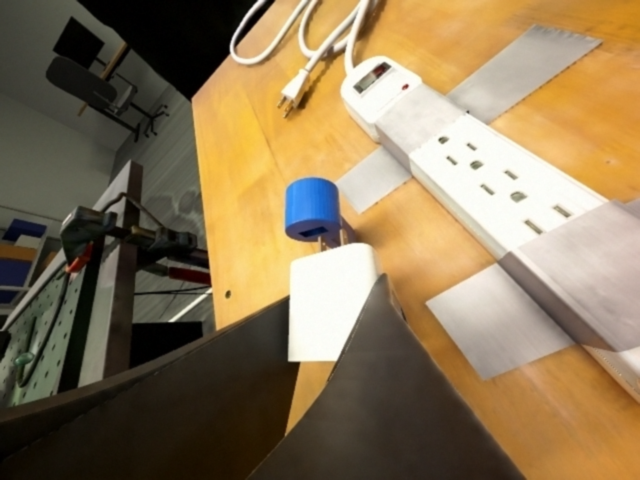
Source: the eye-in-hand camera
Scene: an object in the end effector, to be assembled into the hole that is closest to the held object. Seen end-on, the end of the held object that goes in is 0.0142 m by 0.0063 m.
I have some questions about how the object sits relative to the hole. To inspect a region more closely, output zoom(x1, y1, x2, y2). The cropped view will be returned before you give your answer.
zoom(270, 210, 410, 350)
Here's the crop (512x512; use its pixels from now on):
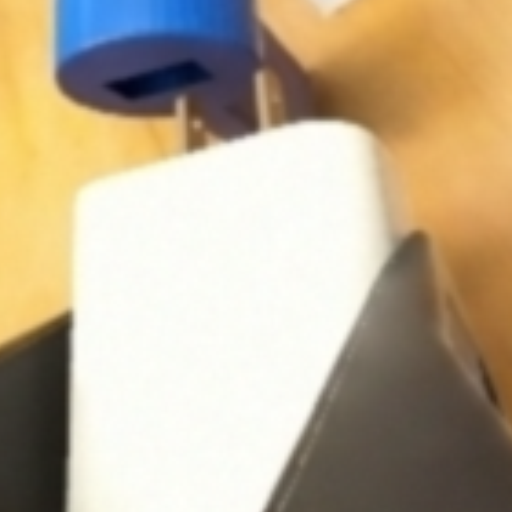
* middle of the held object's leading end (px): [228, 86]
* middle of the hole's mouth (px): [159, 81]
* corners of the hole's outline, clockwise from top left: [101, 84], [192, 59], [217, 78], [129, 100]
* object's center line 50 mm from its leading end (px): [259, 466]
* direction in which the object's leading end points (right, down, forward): [-0.04, -0.88, 0.48]
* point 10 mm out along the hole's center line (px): [161, 143]
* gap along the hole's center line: 3.3 mm
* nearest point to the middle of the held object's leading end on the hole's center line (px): [160, 101]
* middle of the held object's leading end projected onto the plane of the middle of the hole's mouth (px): [226, 65]
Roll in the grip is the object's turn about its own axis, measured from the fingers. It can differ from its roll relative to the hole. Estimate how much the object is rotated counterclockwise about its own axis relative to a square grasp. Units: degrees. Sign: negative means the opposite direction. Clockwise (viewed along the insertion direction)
1
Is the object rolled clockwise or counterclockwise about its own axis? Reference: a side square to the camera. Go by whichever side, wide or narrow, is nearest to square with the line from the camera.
counterclockwise
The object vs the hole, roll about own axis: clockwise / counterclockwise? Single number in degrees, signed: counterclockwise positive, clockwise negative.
2
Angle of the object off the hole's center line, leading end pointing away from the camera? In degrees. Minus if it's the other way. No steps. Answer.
7
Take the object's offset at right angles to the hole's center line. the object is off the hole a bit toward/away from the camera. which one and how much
toward, 4.5 mm
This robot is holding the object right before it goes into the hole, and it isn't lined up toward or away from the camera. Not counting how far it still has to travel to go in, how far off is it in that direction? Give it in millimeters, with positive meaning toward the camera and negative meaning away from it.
+4.5 mm
